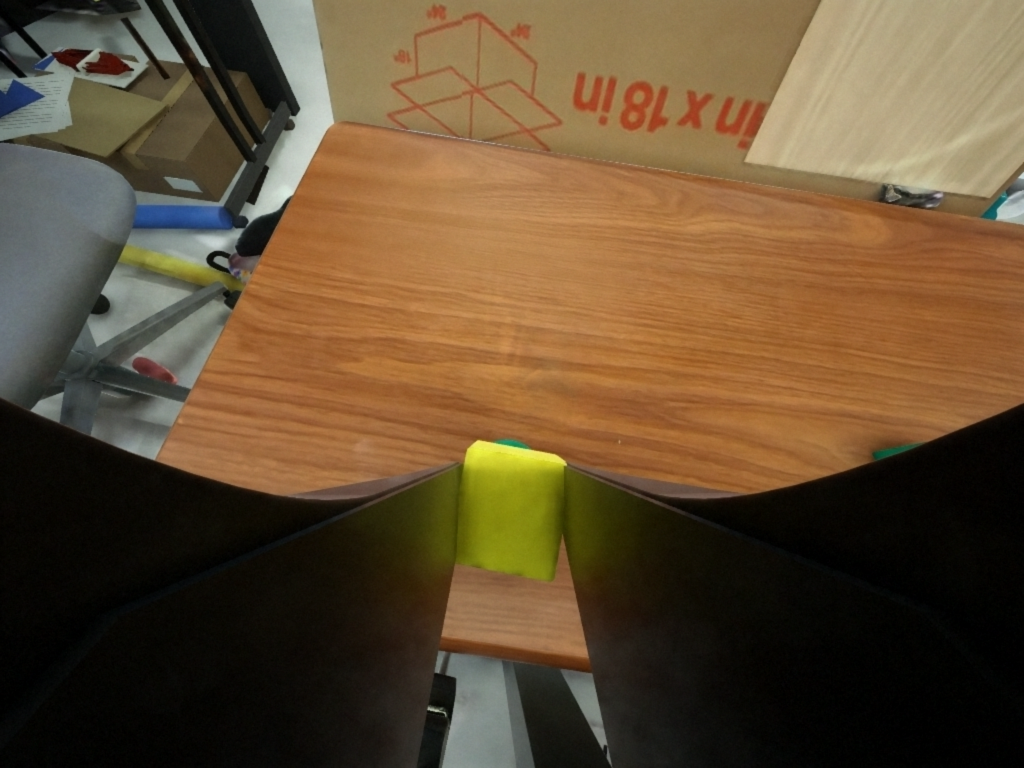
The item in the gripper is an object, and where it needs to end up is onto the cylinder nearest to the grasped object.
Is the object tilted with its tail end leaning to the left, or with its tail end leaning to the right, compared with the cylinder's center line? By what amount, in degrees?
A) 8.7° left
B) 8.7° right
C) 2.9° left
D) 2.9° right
C
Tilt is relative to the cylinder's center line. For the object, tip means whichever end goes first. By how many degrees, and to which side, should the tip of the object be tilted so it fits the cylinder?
2.9° to the left
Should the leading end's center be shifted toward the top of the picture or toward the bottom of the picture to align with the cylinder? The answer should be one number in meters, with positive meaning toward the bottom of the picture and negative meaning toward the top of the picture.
-0.0046
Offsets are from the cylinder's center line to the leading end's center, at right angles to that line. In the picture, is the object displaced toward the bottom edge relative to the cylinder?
Yes
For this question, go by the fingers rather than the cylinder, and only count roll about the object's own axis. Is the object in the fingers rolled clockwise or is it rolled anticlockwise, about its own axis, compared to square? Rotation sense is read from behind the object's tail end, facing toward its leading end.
Clockwise
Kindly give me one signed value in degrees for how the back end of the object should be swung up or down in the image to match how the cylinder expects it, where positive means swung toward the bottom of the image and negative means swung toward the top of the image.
-17.0°
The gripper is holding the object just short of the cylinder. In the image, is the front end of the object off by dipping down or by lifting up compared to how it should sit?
up
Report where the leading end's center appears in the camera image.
(508, 490)
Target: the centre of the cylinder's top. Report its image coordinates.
(506, 479)
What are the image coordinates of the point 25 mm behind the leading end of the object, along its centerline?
(508, 510)
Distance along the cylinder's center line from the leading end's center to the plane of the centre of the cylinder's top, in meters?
Unclear from nearly end-on: roughly 0.0000 to 0.0140 m. A side view would settle it.
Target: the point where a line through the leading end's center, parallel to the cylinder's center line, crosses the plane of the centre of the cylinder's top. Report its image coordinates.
(507, 492)
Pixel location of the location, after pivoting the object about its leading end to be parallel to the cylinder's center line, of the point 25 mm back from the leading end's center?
(513, 482)
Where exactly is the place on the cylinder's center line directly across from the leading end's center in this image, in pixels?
(507, 477)
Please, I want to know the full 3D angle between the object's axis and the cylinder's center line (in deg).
17.2°
